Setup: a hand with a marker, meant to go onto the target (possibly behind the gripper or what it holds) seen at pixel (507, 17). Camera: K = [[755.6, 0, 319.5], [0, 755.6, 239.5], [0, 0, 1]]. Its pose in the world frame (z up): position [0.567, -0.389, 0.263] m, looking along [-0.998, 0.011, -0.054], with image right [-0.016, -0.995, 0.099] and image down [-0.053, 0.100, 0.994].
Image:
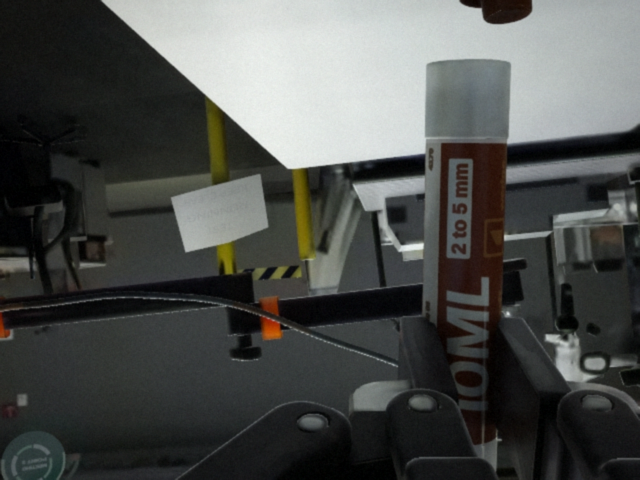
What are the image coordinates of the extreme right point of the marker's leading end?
(511, 62)

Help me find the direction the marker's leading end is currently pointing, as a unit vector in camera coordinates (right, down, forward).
[0.00, -0.99, -0.12]

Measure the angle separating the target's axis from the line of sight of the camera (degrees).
72°

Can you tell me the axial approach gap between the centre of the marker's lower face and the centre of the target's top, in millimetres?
7.4 mm

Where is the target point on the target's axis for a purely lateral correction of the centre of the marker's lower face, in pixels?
(511, 52)

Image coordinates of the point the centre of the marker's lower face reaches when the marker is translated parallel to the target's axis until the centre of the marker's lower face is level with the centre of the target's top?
(464, 29)

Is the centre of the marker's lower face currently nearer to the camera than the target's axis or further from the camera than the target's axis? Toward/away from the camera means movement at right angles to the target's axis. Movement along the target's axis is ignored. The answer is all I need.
further

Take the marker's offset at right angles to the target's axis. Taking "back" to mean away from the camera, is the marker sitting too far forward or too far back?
too far back

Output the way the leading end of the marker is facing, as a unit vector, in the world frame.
[0.17, -0.11, -0.98]

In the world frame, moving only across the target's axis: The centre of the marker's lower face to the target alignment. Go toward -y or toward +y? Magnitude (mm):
-y, 8.1 mm

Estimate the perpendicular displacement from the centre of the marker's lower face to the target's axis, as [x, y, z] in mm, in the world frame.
[5.4, -8.1, 0.0]

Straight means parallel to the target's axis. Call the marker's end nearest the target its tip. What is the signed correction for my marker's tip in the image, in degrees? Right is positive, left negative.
-8°

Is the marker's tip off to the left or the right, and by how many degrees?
The right, 8°

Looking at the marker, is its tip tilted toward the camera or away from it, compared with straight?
toward

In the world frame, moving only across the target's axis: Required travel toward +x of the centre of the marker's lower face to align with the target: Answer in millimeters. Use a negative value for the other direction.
5.4
